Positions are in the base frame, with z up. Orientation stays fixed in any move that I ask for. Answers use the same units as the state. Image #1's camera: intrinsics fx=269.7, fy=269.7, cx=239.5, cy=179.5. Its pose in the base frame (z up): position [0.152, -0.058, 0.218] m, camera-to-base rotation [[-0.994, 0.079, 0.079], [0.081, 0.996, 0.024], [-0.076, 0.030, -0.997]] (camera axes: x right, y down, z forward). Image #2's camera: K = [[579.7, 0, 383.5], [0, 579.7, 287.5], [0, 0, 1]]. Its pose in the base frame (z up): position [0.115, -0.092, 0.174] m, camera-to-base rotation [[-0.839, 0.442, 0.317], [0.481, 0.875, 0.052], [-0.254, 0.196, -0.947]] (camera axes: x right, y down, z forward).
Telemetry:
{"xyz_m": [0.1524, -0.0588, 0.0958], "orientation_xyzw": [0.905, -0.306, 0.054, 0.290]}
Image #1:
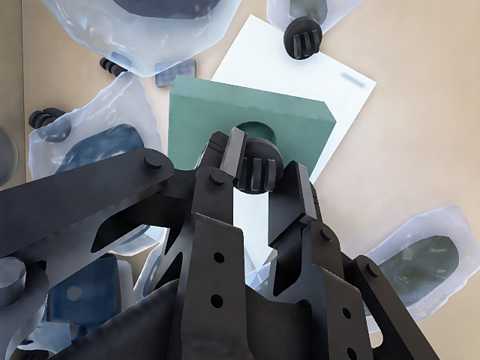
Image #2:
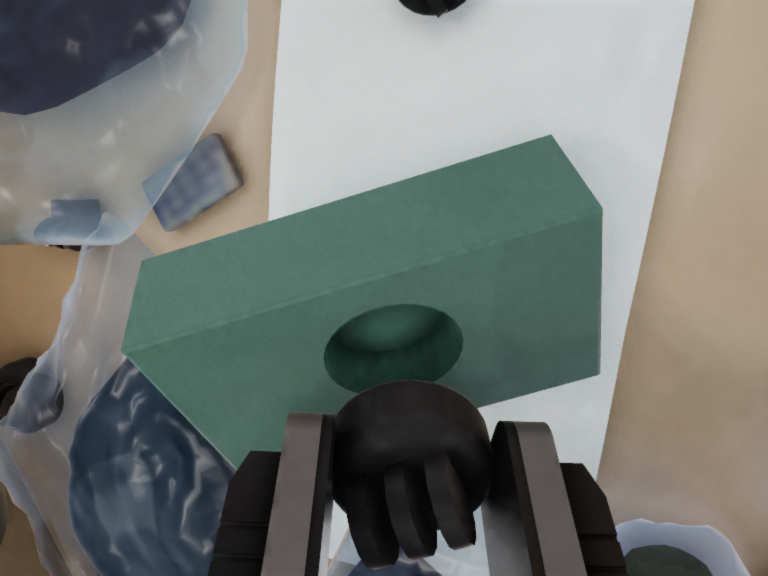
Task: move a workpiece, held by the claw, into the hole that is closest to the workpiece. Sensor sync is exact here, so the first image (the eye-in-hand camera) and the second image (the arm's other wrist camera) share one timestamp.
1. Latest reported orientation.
[0.905, -0.306, 0.054, 0.290]

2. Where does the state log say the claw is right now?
[0.1524, -0.0588, 0.0958]

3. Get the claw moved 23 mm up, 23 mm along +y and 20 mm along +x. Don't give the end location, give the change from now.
[0.0200, 0.0230, 0.0230]

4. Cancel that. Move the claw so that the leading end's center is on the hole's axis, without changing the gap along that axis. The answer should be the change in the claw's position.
[0.0001, 0.0013, -0.0011]
